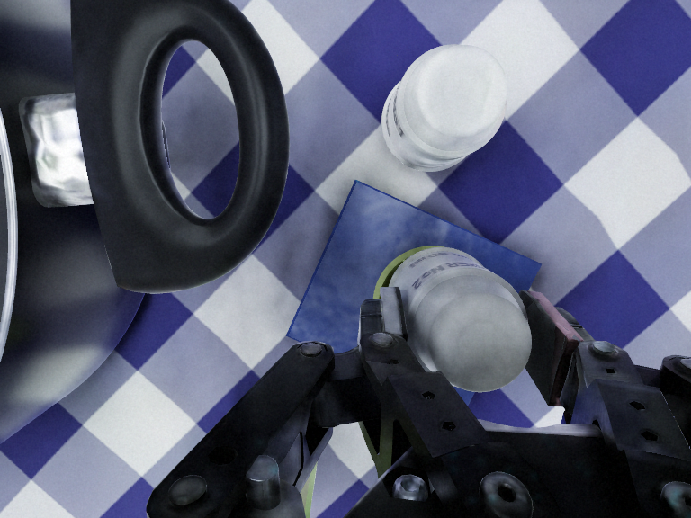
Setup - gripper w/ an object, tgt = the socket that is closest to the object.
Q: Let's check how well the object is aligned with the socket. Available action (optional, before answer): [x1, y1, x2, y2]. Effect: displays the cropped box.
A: [290, 180, 540, 430]
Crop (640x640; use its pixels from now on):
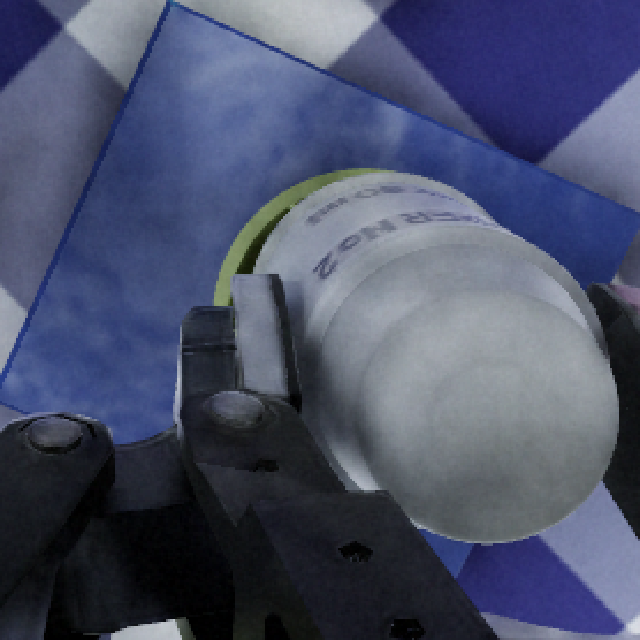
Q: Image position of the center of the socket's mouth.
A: (361, 316)
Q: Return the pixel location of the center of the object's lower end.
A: (384, 309)
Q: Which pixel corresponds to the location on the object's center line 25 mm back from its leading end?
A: (413, 339)
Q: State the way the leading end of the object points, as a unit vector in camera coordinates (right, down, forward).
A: [0.03, -0.09, 1.00]
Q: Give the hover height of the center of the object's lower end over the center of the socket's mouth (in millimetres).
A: 15 mm
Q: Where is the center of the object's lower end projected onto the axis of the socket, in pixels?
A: (374, 337)
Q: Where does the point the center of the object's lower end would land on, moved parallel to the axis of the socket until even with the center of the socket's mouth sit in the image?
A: (370, 289)
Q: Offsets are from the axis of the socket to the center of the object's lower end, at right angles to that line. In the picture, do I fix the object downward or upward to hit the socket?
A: Fix it downward in the picture.
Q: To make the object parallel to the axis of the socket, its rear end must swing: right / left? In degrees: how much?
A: 0 degrees
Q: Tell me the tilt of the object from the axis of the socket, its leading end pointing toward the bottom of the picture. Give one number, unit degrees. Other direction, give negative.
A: 3
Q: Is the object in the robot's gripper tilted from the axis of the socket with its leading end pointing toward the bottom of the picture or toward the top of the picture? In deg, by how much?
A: Down, 3 degrees
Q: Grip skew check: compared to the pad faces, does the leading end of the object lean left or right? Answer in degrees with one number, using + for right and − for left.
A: 0
